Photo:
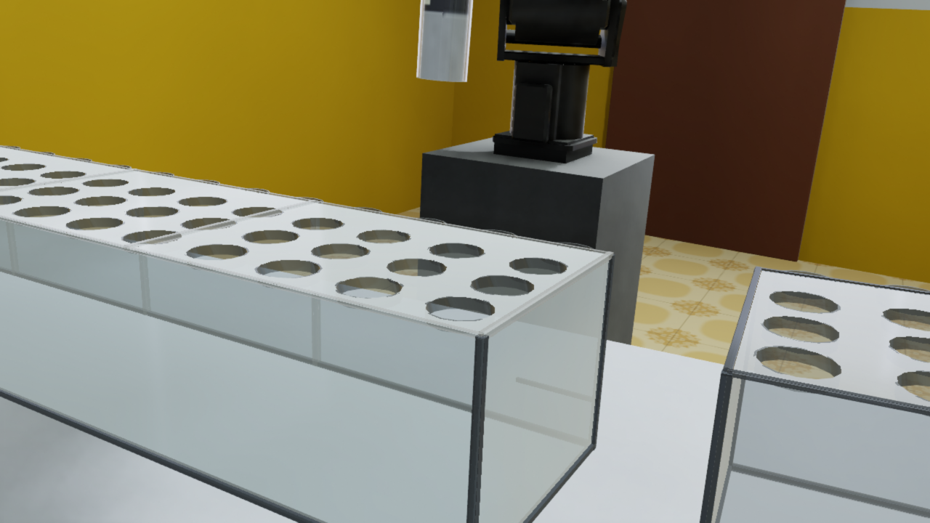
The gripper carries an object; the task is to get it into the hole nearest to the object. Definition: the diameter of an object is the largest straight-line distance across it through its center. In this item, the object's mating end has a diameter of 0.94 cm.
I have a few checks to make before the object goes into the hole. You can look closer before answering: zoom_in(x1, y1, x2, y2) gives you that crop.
zoom_in(240, 0, 630, 390)
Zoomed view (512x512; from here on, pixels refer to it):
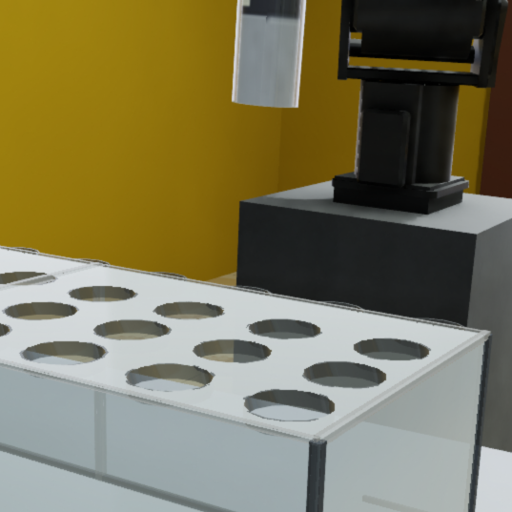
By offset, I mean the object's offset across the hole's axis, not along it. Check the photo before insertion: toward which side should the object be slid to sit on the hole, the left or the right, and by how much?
The left, 3 mm
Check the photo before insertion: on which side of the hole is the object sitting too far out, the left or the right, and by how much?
The right, 3 mm
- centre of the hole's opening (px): (232, 351)
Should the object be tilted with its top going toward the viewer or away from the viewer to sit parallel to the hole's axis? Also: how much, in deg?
away, 1°
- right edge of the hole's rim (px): (272, 353)
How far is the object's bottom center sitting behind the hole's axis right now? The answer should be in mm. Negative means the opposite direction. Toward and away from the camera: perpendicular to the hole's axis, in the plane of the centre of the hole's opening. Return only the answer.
4
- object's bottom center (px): (264, 104)
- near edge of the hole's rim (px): (231, 363)
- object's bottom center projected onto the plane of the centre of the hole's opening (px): (253, 344)
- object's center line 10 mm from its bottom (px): (269, 31)
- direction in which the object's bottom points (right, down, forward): [-0.08, 0.95, 0.30]
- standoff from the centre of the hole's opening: 36 mm
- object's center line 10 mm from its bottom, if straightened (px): (268, 30)
